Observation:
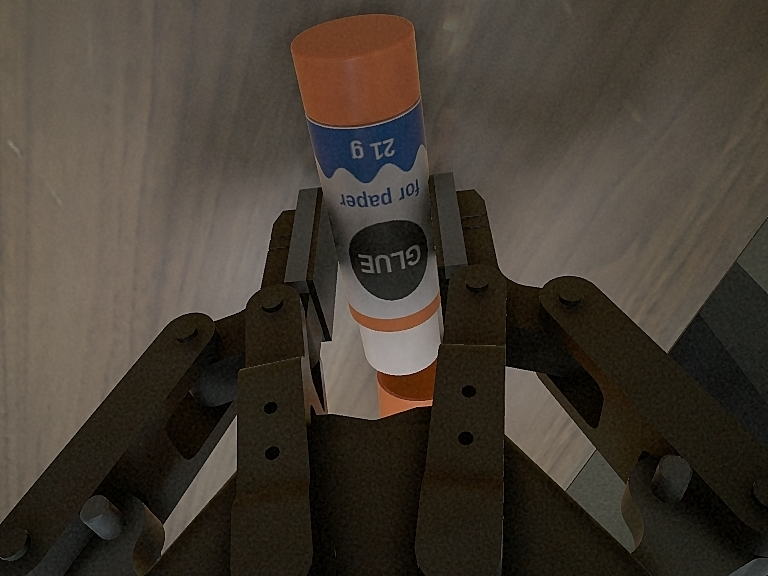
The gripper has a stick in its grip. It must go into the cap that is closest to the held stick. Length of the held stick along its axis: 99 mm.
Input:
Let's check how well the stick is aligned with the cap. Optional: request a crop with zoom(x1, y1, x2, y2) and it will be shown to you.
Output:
zoom(190, 50, 610, 470)
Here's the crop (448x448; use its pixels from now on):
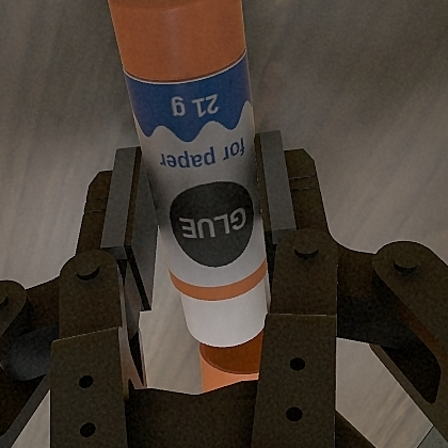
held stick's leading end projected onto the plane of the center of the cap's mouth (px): (228, 351)
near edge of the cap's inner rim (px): (244, 371)

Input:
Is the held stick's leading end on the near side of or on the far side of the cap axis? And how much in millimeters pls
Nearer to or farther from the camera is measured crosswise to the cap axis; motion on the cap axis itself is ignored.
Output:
2.8 mm to the near side

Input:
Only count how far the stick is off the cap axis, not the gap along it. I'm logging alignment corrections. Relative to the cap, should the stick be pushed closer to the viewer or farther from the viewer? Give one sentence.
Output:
It should be pushed farther from the viewer.
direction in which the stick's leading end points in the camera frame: [0.13, 0.76, 0.63]

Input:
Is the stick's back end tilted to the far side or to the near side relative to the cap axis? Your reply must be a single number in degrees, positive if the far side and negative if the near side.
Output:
-9

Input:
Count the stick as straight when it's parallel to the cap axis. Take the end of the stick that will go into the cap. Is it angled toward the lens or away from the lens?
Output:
Away from the lens
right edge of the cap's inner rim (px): (283, 344)
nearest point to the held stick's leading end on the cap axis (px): (242, 310)
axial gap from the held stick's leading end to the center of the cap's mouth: 13.3 mm
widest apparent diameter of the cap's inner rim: 79 px
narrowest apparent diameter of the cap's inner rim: 49 px
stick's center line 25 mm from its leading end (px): (216, 253)

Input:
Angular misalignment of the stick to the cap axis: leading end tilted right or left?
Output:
right
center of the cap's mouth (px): (243, 345)
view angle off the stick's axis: 45°
